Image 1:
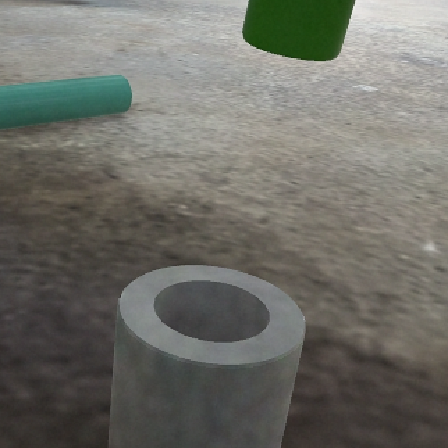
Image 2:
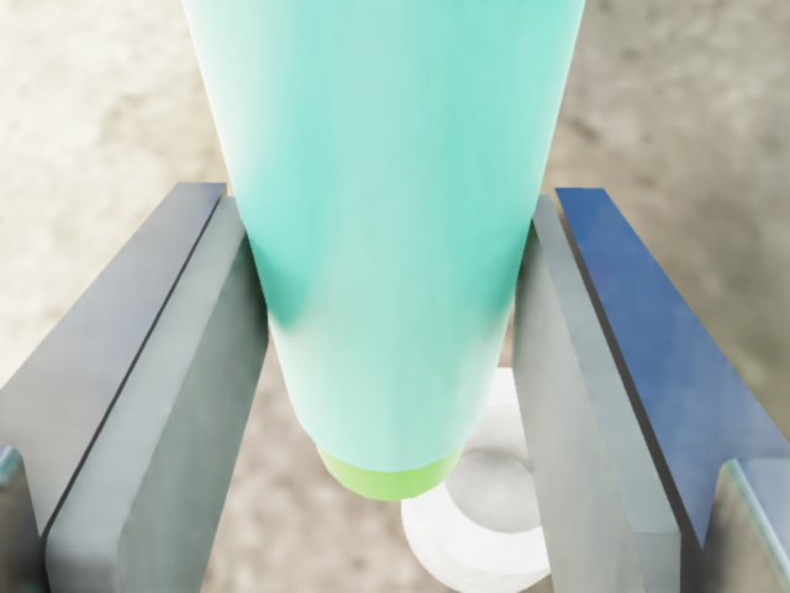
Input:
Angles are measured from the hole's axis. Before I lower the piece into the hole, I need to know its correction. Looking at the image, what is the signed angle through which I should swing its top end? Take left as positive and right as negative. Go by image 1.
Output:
4°
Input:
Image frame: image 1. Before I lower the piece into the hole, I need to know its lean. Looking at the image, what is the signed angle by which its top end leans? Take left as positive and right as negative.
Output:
-4°
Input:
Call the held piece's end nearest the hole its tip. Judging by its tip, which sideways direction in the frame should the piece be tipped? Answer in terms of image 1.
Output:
Right
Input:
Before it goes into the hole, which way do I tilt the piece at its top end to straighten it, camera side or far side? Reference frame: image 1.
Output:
Far side
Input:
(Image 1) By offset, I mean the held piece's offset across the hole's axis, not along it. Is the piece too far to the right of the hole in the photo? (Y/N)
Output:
Y
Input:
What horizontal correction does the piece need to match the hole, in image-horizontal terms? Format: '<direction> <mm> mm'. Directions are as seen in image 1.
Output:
left 7.6 mm
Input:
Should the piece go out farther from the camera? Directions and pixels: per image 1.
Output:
No
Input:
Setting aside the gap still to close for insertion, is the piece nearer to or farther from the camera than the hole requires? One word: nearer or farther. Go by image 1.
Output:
farther
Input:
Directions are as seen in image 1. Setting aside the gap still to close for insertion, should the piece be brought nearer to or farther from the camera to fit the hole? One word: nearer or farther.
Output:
nearer
